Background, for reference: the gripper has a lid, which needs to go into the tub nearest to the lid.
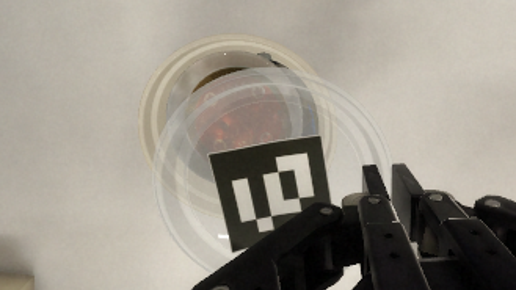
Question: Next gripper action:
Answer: Tilt the lid's rear end 4° right, pivoting on its leading end. Shift the lid 26 mm left and 10 mm towards the camera. Then guide it straight in.

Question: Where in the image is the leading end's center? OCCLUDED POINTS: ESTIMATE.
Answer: (276, 184)

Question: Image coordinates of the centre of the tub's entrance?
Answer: (240, 136)

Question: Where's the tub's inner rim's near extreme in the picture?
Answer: (263, 43)

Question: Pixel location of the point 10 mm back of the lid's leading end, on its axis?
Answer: (274, 192)

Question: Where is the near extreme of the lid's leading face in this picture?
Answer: (304, 88)

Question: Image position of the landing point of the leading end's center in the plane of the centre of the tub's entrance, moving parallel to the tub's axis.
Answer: (278, 162)
